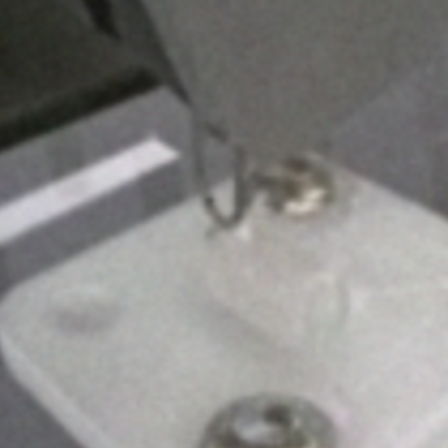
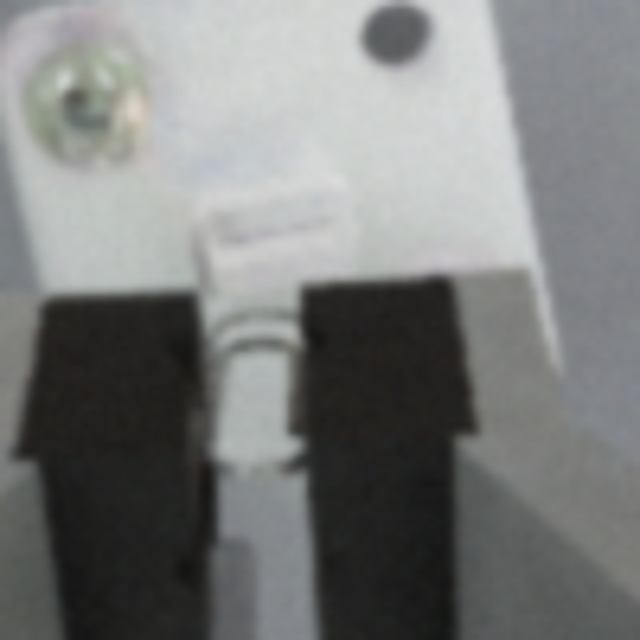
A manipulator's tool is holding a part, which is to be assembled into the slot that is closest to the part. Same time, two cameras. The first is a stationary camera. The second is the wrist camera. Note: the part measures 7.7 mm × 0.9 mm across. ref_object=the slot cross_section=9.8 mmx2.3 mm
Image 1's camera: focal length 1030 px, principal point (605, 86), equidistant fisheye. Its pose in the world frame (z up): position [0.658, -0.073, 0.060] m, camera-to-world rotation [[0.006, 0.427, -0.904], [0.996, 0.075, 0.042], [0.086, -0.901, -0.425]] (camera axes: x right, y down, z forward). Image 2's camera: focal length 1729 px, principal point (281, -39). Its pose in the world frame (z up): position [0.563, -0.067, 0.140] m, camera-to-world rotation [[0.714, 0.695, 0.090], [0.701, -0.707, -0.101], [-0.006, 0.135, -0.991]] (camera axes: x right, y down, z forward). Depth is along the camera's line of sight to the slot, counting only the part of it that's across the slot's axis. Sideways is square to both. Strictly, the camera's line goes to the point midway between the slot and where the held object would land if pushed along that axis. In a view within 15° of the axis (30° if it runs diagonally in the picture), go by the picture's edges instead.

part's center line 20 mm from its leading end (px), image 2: (255, 394)
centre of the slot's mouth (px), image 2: (273, 244)
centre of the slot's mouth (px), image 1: (275, 245)
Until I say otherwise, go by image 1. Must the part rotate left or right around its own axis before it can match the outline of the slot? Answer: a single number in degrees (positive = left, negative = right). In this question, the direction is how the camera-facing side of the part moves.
-9
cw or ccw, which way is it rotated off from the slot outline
cw
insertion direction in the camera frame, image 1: [-0.09, 0.90, 0.42]
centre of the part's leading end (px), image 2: (264, 313)
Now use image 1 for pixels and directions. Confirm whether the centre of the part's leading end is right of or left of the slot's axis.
left
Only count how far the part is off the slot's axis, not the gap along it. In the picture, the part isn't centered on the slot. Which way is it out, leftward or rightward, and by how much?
Leftward, 4.3 mm
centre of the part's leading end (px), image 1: (220, 226)
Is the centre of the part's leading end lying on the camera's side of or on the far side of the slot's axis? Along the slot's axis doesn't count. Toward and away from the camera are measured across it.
camera's side
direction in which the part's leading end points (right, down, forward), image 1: [-0.14, 0.92, 0.36]
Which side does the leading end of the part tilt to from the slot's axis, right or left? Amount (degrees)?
4° left
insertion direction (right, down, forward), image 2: [0.01, -0.14, 0.99]
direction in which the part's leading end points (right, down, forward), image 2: [0.02, -0.06, 1.00]
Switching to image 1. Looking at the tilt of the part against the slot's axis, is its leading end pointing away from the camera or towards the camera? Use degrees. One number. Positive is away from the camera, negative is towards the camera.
-2
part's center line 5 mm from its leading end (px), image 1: (218, 169)
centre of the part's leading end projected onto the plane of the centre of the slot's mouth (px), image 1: (224, 258)
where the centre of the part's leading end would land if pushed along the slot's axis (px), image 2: (264, 300)
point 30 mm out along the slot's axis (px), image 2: (268, 394)
